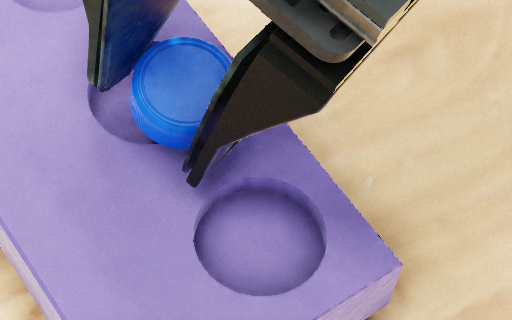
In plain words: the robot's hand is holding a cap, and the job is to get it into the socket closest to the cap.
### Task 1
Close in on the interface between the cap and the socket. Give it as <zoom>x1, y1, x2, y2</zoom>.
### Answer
<zoom>20, 0, 320, 300</zoom>
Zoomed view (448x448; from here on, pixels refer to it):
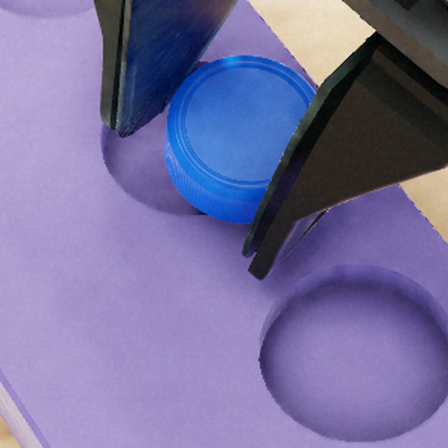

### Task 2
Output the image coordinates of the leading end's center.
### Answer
(243, 150)

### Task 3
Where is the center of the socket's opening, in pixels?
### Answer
(194, 136)

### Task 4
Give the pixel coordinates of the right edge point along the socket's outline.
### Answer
(287, 134)

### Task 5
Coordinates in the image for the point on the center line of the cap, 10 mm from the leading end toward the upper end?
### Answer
(247, 128)

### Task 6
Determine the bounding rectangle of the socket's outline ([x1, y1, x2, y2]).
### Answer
[100, 61, 287, 215]

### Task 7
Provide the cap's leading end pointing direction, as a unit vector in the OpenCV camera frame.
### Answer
[-0.13, 0.37, 0.92]

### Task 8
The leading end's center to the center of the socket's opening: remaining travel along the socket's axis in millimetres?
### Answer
3 mm

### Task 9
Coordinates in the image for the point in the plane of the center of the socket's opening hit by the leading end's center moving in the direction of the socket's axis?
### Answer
(243, 160)

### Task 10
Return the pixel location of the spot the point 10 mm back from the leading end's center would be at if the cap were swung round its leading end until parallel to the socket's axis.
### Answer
(243, 120)

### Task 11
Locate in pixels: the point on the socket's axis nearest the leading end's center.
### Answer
(194, 126)

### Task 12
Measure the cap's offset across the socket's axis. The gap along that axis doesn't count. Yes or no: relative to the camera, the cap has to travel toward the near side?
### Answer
No

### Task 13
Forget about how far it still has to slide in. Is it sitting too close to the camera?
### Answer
Yes

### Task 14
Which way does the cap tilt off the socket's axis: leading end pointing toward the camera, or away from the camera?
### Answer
Away

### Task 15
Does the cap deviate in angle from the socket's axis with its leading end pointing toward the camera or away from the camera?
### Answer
Away

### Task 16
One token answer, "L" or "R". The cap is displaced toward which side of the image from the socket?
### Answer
R

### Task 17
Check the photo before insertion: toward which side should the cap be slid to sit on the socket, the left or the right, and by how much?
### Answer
The left, 9 mm

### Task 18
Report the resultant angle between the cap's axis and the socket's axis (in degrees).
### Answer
10°
